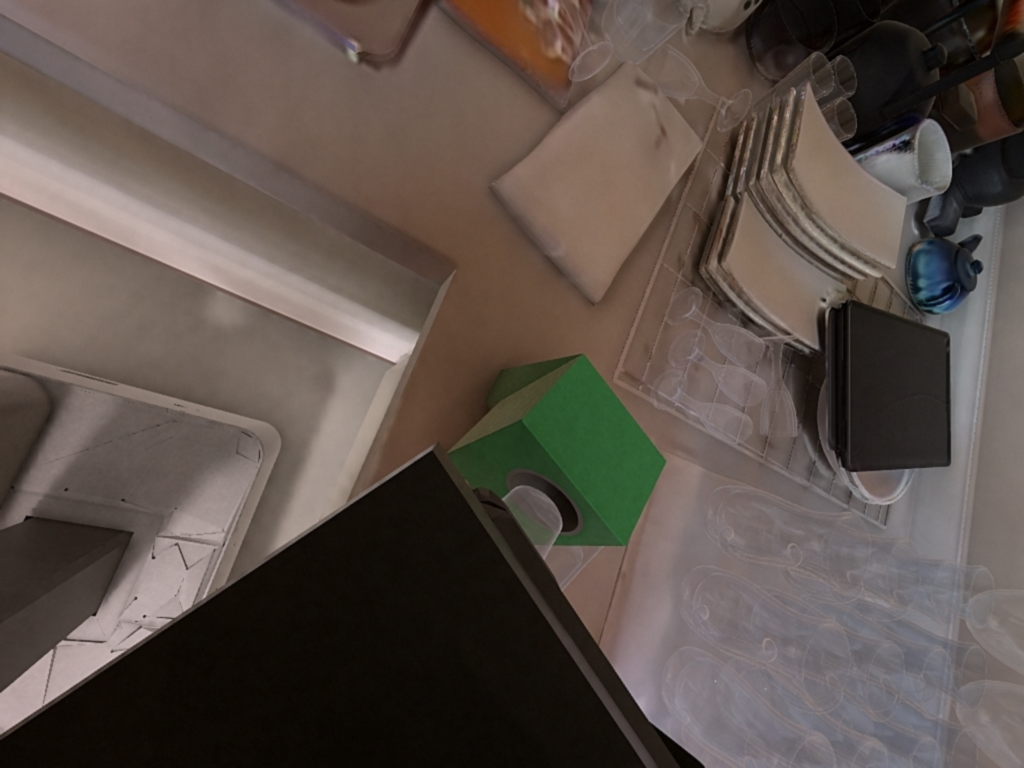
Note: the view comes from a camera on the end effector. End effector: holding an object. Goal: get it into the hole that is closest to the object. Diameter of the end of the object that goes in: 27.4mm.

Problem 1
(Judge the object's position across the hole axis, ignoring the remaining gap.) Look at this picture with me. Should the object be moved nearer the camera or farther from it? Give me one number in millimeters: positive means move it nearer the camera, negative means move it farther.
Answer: +3.8 mm
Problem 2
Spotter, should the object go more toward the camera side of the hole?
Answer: Yes
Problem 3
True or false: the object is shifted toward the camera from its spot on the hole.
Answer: False
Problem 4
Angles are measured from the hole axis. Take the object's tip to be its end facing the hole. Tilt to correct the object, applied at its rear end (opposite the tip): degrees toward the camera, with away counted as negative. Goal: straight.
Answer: -9.7°
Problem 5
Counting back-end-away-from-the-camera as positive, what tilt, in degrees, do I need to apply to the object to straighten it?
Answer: 9.7 degrees
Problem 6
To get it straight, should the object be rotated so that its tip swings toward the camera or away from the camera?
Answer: Toward the camera
